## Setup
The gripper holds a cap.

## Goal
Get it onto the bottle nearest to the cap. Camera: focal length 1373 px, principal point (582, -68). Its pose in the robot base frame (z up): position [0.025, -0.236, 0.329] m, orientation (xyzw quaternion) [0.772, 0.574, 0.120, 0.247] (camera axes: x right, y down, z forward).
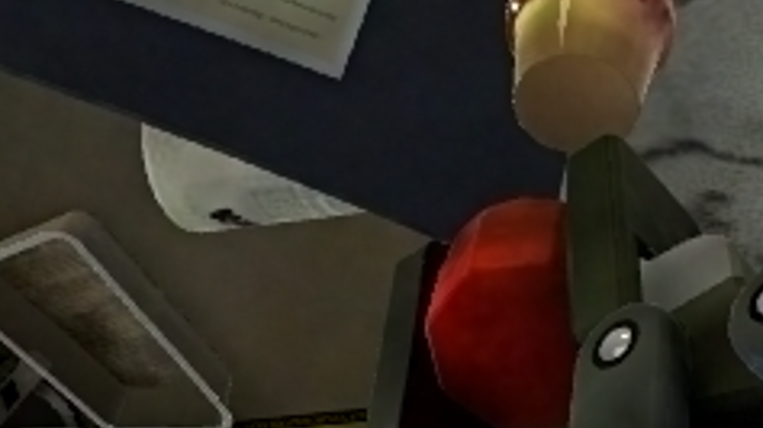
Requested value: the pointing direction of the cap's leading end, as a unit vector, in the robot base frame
[0.19, -0.10, -0.98]
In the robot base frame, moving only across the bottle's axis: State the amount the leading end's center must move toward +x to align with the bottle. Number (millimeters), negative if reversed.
-6.6
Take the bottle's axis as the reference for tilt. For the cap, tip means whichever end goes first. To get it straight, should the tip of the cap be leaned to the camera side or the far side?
Lean it 12° to the camera side.
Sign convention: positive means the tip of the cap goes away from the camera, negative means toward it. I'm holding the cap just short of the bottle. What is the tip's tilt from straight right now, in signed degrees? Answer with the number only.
12
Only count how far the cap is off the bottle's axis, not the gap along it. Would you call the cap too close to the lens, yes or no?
No
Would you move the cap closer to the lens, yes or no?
Yes
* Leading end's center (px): (538, 281)
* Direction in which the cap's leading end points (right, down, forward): [0.06, -0.33, 0.94]
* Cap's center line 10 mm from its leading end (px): (531, 328)
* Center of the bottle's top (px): (575, 105)
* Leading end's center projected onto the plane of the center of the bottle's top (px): (561, 145)
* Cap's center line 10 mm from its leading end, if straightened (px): (528, 341)
